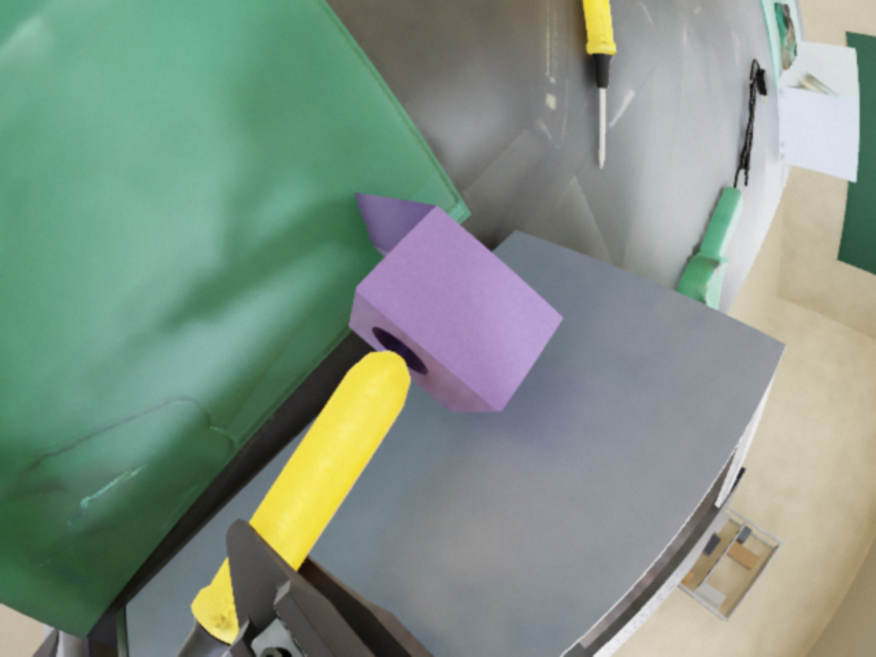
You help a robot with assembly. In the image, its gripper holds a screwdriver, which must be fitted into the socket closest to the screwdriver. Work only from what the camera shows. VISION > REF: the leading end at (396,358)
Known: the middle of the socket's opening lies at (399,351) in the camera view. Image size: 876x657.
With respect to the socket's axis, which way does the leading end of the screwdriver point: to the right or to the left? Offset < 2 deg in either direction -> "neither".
left

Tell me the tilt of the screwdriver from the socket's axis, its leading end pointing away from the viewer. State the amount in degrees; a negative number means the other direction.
+8

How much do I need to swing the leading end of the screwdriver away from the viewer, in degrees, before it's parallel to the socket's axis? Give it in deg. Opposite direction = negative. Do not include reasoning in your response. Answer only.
-8

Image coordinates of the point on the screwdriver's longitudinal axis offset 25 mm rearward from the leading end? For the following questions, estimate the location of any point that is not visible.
(349,426)

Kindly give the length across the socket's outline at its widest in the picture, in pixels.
73

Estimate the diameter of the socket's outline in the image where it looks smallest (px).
16

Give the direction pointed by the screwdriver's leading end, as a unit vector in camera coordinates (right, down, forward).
[0.49, -0.74, 0.46]

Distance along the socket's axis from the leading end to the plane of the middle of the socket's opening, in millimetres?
2 mm

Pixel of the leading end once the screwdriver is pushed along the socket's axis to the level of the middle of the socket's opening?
(400,352)
